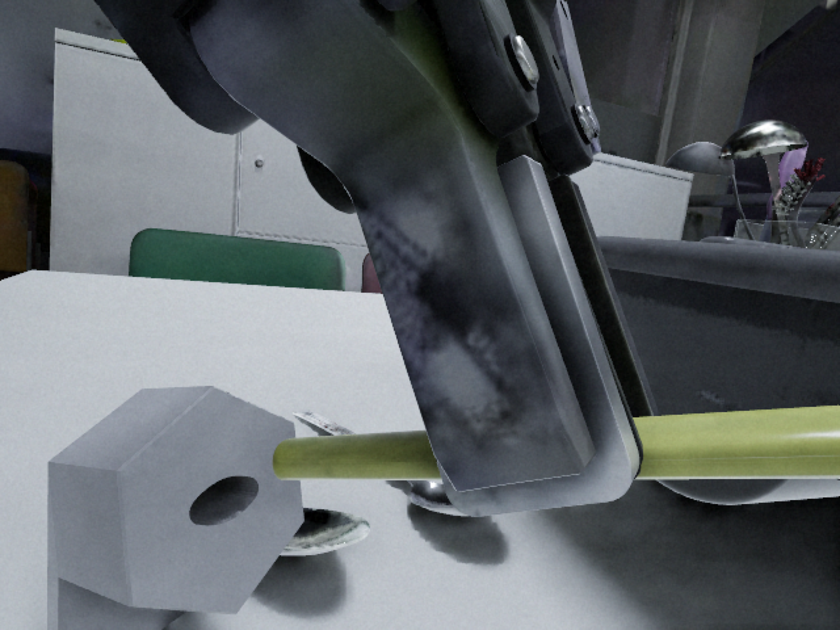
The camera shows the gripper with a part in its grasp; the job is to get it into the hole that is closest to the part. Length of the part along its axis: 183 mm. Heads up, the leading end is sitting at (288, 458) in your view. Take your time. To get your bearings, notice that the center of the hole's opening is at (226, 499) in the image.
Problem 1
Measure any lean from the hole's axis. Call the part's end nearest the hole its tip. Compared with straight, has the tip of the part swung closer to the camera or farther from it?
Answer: closer

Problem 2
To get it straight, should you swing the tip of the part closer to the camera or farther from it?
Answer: farther

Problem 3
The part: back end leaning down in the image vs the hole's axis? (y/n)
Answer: No

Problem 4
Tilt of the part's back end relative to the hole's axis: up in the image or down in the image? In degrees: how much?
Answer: Up, 5°

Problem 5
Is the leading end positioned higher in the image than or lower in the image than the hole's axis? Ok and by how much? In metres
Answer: Higher, 0.0084 m

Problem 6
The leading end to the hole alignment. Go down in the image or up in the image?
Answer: Down

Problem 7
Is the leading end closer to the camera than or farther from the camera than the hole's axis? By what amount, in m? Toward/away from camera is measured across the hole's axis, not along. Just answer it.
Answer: Closer, 0.0042 m

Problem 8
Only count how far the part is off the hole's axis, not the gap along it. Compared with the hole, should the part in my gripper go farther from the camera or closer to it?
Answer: It should go farther from the camera.

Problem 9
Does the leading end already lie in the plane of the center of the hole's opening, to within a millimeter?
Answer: No
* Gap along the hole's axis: 0.0201 m
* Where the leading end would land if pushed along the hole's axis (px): (217, 453)
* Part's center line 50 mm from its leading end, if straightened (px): (572, 479)
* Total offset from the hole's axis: 0.0094 m
